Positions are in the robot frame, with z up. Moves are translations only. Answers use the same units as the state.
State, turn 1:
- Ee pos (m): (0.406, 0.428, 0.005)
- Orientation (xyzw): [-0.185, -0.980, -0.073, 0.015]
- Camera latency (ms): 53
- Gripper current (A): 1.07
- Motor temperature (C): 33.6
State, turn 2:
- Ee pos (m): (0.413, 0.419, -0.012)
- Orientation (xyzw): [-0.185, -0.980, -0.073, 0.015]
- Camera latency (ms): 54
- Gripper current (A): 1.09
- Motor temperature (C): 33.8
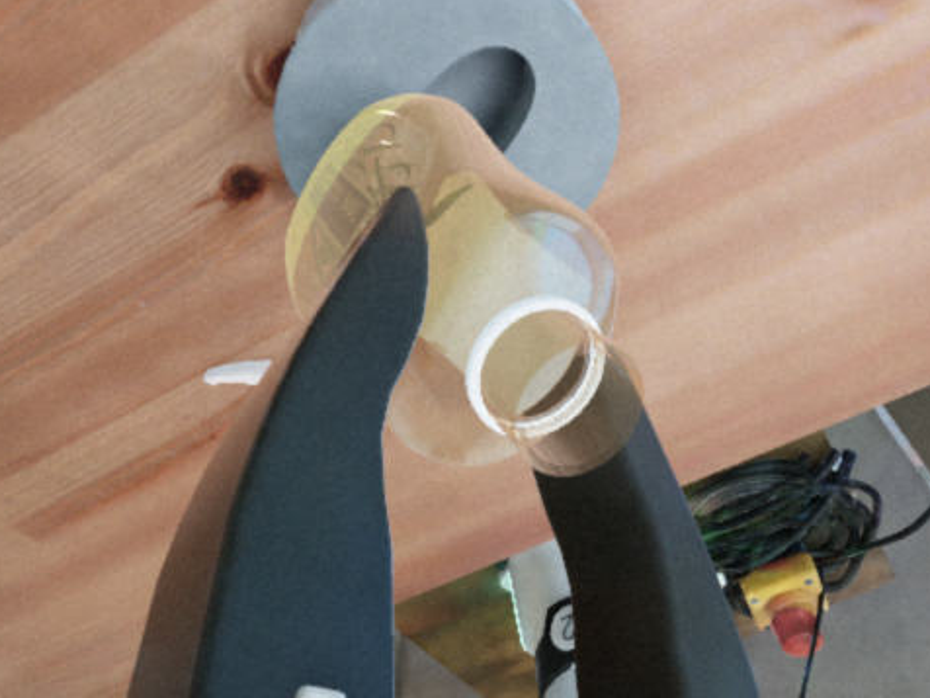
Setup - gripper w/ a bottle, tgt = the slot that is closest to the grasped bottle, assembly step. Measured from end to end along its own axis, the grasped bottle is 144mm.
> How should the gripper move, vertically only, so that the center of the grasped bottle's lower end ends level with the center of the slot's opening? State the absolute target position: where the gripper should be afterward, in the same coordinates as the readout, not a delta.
(0.413, 0.419, -0.039)
